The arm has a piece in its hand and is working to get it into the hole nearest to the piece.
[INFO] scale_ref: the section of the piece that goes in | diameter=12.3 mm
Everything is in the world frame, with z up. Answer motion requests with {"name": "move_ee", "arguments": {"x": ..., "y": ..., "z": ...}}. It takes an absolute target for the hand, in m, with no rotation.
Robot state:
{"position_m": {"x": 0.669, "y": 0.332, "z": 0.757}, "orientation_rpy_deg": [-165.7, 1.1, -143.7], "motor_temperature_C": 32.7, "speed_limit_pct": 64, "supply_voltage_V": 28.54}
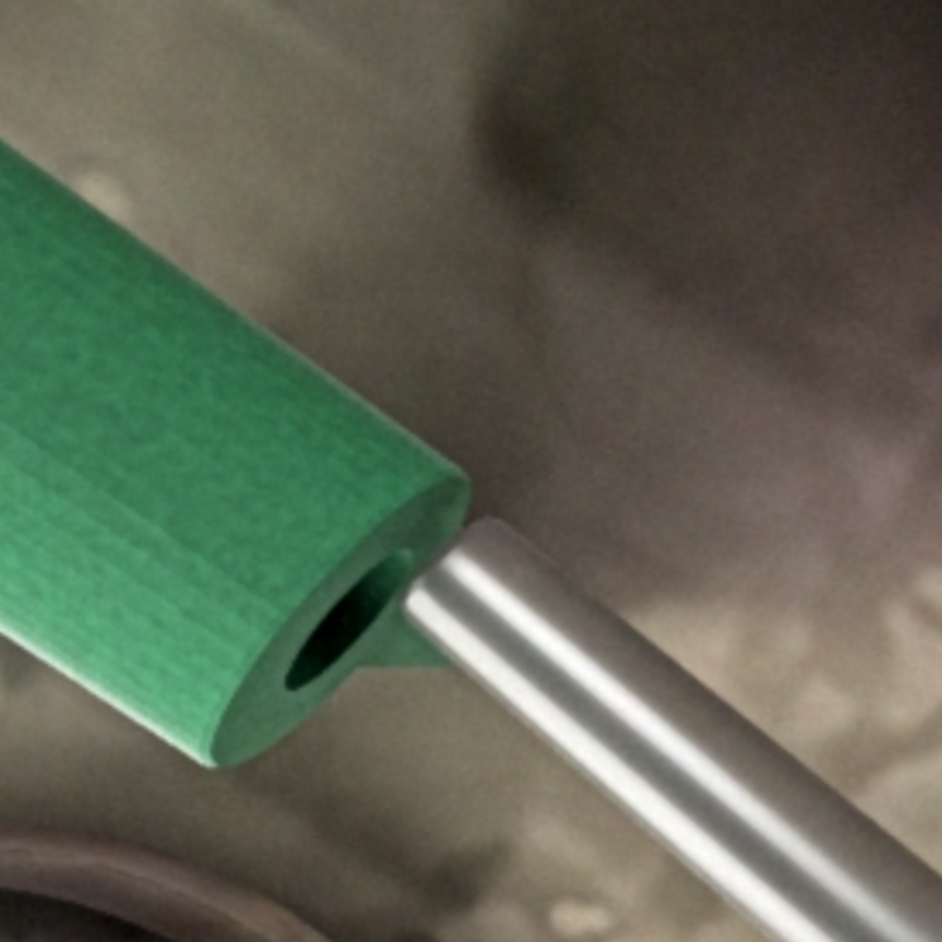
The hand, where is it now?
{"x": 0.669, "y": 0.332, "z": 0.757}
